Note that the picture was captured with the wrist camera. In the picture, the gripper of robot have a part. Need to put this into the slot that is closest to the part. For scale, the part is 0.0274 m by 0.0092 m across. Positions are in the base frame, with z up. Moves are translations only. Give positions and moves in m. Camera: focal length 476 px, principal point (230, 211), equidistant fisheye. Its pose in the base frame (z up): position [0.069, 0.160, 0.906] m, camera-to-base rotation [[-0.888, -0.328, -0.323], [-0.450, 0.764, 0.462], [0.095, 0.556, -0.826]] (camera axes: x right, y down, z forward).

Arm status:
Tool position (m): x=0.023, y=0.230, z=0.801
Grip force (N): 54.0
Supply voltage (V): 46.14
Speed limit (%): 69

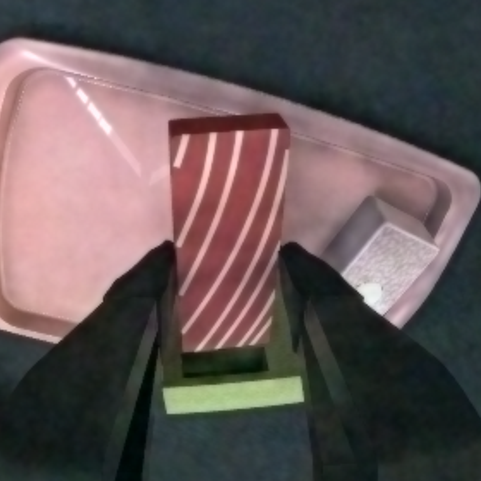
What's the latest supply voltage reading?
46.14 V
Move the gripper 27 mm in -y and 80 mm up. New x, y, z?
x=0.023, y=0.203, z=0.881
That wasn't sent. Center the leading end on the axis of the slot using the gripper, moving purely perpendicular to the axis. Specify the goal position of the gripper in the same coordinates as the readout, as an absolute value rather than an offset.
x=0.023, y=0.230, z=0.802
